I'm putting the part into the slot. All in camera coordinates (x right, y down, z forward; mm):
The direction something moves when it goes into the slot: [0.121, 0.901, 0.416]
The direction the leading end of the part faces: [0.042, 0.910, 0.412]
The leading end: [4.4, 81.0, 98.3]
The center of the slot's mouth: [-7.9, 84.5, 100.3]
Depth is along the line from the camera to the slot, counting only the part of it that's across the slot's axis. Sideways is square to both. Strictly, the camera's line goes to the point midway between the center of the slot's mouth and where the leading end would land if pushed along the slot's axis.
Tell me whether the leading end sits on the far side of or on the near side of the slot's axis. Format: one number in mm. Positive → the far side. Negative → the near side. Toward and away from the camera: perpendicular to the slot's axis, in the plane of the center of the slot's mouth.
-3.8
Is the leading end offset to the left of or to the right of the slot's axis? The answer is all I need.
right
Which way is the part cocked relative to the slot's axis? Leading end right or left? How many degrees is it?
left, 5°
